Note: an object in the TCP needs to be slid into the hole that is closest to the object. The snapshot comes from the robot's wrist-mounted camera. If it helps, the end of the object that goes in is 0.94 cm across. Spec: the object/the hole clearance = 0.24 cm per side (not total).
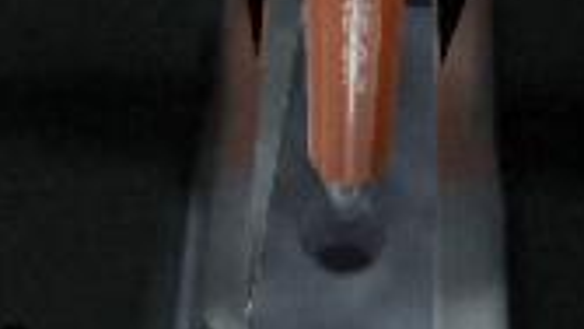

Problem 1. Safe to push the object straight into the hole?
No. Swing the object's rear end 4° towards the camera, pivoting on its leading end. Then guide it straight in.
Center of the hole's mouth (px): [342, 231]
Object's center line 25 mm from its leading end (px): [349, 140]
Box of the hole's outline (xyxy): [297, 191, 386, 273]
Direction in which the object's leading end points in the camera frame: [0.08, 0.61, 0.79]
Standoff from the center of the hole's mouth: 1.1 mm
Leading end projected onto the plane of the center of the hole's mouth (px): [346, 225]
